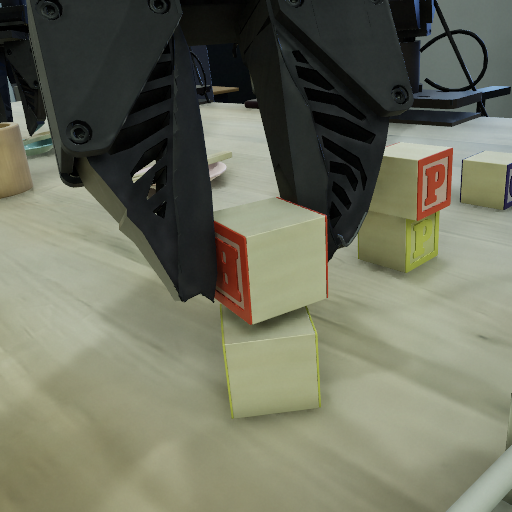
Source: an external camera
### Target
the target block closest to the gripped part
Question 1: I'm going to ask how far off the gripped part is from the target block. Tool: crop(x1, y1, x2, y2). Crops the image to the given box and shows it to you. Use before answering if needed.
crop(190, 180, 380, 370)
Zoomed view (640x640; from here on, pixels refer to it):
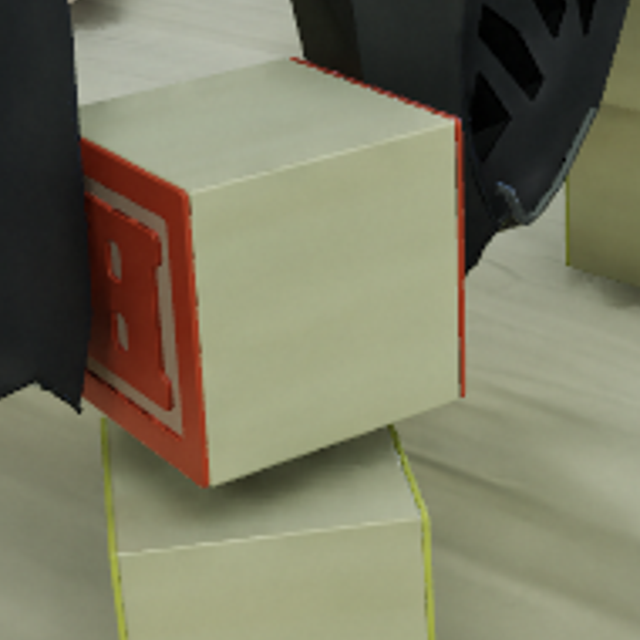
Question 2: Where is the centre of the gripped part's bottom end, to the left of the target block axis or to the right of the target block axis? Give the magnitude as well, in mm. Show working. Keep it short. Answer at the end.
Lower end at (259, 390), target block at (253, 461)
Gap along the axis ≈ 6.0 mm
Pushed straight on, it lands at (263, 443)
Its miss has a component of 11.9 px right
Scale that way ≈ 9.9 px/mm
Offset = 11.9 / 9.9 = 1.2 mm
So: Right, 1.2 mm
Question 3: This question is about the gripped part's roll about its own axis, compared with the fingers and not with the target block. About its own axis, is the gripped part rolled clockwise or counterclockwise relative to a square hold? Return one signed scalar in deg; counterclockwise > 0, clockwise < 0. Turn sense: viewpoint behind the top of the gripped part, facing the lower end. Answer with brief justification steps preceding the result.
Across its lower end, its midline runs from (128, 433) to (380, 350)
Square in the fingers, that would run from (119, 425) to (391, 357)
So it's rolled about 8° counterclockwise
So: 8
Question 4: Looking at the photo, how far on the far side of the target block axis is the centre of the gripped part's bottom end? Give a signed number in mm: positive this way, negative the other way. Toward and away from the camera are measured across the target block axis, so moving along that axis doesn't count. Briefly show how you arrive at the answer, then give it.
Lower end at (259, 390), target block at (253, 461)
Gap along the axis ≈ 6.0 mm
Pushed straight on, it lands at (263, 443)
Its miss has a component of 17.7 px to the far side
Scale that way ≈ 4.72 px/mm
Offset = 17.7 / 4.72 = 3.8 mm
So: 3.8
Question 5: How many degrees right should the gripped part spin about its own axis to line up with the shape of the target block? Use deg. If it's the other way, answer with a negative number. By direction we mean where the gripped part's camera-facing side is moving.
-26
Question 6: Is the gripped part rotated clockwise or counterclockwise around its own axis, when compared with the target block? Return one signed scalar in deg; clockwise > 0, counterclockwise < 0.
-26
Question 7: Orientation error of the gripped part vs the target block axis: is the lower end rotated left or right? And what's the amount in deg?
Left, 1°
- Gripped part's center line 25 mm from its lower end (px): (244, 155)
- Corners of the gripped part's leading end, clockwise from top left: (61, 382), (303, 307), (466, 398), (204, 491)
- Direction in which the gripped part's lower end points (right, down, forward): [0.06, 0.93, 0.37]
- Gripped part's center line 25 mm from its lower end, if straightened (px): (238, 156)
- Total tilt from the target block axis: 1°
